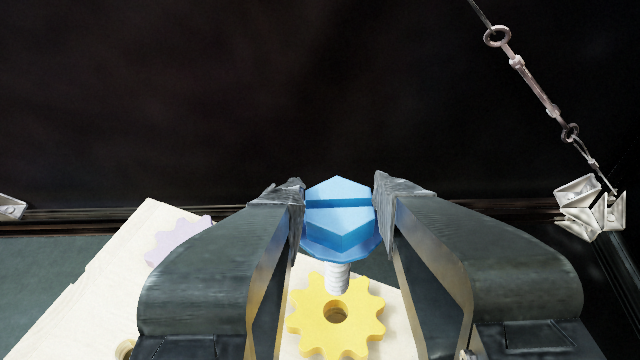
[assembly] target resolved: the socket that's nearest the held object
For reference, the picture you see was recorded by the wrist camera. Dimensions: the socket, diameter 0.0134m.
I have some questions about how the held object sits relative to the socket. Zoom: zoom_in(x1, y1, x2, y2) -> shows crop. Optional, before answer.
zoom_in(280, 220, 420, 360)
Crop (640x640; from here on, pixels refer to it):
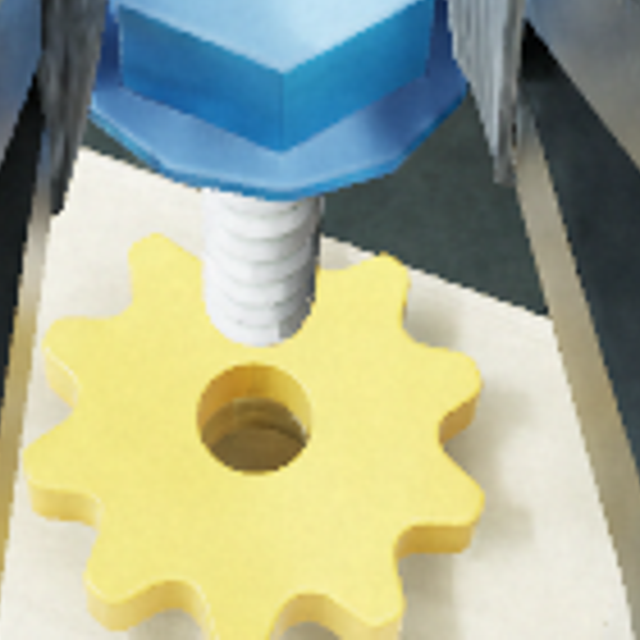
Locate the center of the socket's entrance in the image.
[254, 417]
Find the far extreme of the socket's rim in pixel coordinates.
[257, 362]
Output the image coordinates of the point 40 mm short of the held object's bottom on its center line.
[267, 64]
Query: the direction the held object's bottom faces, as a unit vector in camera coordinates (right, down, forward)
[0.02, 0.67, 0.74]
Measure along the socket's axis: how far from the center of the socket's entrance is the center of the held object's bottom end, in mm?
37.4 mm
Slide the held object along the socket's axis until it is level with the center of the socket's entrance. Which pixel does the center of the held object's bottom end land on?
[253, 452]
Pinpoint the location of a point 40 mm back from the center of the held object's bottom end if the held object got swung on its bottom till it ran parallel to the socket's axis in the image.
[271, 69]
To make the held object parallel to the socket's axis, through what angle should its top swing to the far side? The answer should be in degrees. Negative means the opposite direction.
-0.8
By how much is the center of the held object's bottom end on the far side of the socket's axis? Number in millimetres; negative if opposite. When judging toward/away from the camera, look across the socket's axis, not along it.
-4.2
